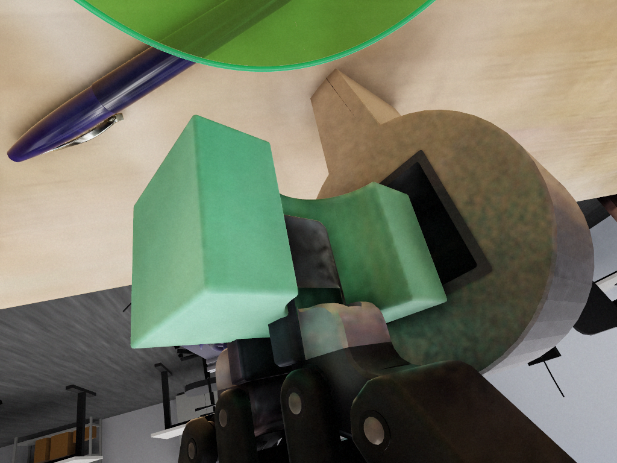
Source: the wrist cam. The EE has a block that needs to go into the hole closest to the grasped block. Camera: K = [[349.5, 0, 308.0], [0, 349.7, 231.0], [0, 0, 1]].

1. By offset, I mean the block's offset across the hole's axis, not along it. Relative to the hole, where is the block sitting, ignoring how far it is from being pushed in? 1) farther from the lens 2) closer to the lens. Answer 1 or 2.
1

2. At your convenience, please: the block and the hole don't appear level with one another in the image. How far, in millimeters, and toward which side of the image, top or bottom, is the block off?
Toward the bottom, 9 mm

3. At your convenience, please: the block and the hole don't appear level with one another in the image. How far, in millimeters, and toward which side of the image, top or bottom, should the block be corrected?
Toward the top, 9 mm

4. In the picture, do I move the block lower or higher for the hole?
Move it higher in the picture.

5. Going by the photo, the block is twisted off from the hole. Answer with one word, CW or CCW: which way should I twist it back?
CCW
